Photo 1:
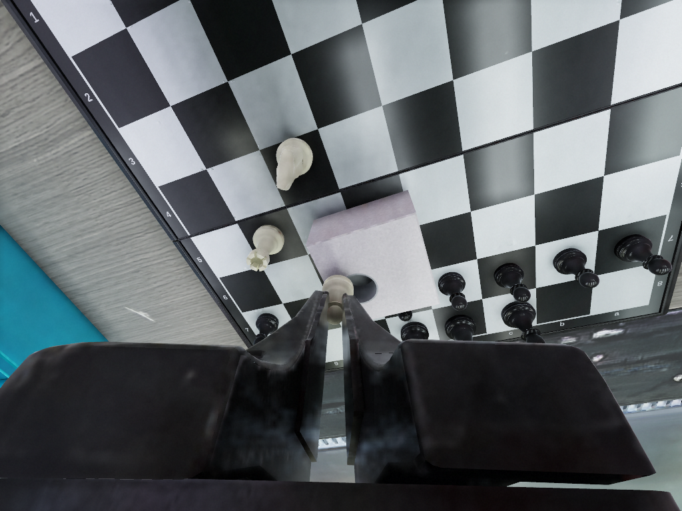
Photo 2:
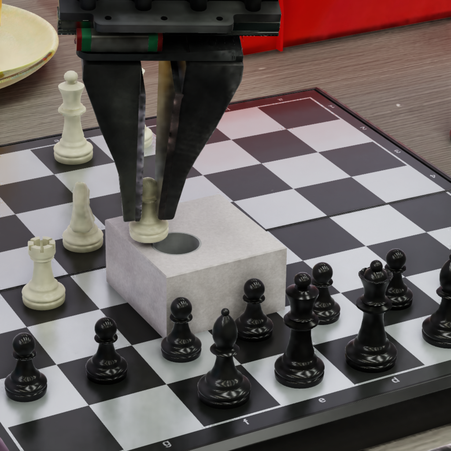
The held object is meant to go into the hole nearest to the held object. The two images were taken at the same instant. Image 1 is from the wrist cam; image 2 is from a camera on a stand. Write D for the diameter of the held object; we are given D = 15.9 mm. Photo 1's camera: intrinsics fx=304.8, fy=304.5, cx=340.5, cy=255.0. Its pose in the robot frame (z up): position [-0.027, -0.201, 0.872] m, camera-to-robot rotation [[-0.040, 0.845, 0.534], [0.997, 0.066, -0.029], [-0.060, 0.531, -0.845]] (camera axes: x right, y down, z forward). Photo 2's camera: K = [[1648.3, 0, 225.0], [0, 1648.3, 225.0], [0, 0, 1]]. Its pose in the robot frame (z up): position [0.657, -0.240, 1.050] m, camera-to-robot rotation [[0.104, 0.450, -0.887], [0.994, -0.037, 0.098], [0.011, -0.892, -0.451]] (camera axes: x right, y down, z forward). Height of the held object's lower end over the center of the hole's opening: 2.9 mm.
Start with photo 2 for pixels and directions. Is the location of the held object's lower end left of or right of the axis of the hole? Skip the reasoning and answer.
Left
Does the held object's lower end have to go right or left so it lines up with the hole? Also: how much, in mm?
Right, 10.9 mm
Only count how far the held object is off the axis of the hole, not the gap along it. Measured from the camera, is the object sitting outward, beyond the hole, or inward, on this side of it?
Outward
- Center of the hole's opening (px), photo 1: (358, 289)
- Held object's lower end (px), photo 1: (338, 286)
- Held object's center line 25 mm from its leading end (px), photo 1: (333, 321)
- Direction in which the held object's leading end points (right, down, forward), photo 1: [0.07, -0.55, 0.83]
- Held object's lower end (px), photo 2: (149, 234)
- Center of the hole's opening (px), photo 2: (176, 243)
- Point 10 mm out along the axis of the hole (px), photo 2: (176, 221)
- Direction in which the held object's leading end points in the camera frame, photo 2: [0.00, 0.88, 0.47]
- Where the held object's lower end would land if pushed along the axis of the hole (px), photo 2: (149, 240)
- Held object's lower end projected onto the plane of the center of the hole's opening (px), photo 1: (338, 282)
